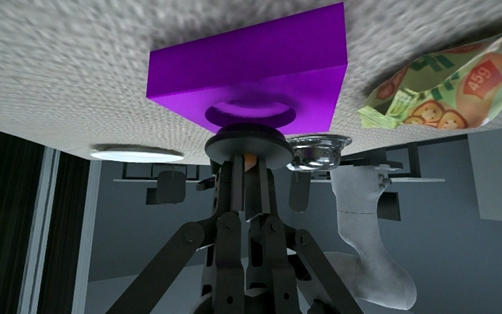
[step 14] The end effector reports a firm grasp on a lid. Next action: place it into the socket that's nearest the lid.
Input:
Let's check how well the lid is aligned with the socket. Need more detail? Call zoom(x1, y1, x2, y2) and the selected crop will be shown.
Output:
zoom(180, 30, 340, 190)
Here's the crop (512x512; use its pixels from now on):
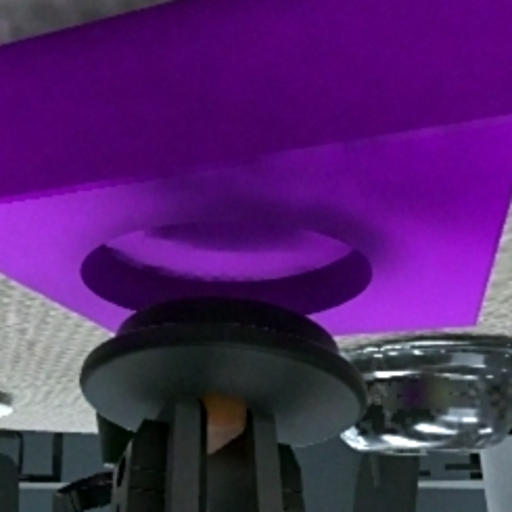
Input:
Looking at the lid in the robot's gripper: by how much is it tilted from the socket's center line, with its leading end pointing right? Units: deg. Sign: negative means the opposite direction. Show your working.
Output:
Leading end at (226, 354)
10 mm back along its center line: (223, 397)
If it were straight, that would be at (226, 400)
The difference has a component of 3.1 px left
At about 4.71 px/mm, that's 3.1 / 4.71 = 0.7 mm
Its back end leans asin(0.7 / 10) = 4° that way, so its leading end points right
Answer: 4
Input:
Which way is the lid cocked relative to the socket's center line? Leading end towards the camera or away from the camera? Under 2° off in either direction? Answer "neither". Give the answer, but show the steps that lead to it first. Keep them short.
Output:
If it were straight, the lid would be seen about 77° from end-on
It's seen about 64° from end-on
Its back end leans 77 - 64 = 13° towards the camera, so its leading end points away from the camera
Answer: away
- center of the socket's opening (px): (226, 283)
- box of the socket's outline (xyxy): [80, 221, 371, 323]
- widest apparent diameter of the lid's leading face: 224 px
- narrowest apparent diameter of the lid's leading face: 100 px
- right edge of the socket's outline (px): (368, 285)
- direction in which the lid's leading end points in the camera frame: [0.07, -0.93, 0.36]
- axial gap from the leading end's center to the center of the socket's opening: 15.5 mm
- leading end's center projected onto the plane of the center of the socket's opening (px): (227, 285)
